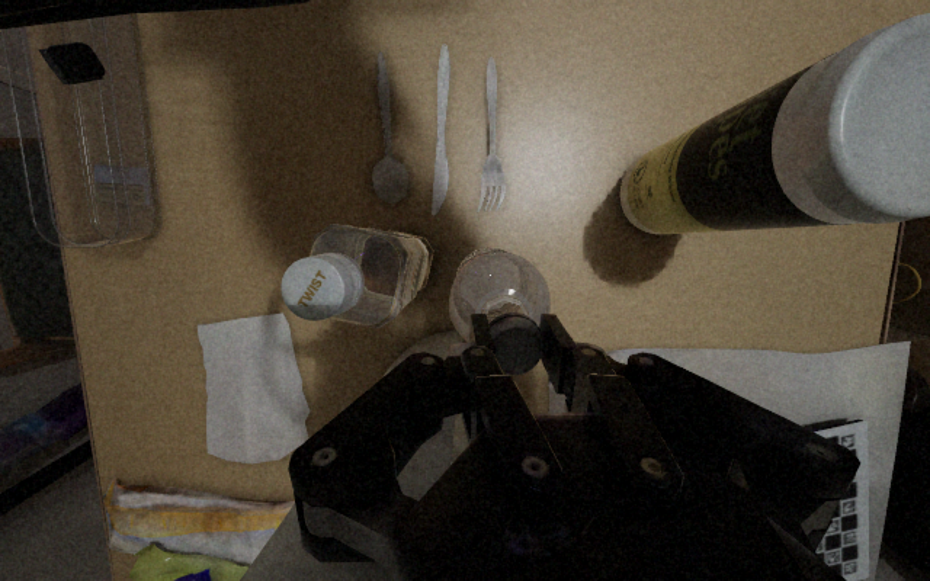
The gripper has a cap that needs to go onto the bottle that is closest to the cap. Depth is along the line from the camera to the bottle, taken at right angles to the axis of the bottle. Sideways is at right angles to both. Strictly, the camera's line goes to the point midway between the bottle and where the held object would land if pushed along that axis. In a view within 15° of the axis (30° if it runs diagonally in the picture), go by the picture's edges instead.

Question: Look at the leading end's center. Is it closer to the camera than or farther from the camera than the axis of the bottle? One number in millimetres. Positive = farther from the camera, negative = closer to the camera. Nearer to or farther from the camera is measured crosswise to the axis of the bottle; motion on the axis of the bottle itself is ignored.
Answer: 8.9
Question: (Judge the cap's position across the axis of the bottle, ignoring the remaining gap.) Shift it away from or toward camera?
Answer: Toward
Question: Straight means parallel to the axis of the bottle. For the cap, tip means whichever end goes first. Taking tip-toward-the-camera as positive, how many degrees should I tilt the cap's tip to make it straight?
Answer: -11 degrees
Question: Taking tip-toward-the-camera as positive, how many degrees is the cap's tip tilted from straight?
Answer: 11 degrees
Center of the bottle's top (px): [505, 321]
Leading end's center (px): [511, 340]
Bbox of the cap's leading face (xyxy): [482, 312, 541, 367]
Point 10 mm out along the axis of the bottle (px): [507, 326]
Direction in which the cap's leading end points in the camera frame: [-0.04, -0.31, 0.95]
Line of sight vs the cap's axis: 28°
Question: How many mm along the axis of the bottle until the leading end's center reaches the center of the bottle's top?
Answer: Can't tell exactly from nearly end-on: roughly 0 to 15 mm. A look from the side would settle it.
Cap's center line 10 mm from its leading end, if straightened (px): [514, 346]
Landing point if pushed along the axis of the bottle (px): [510, 337]
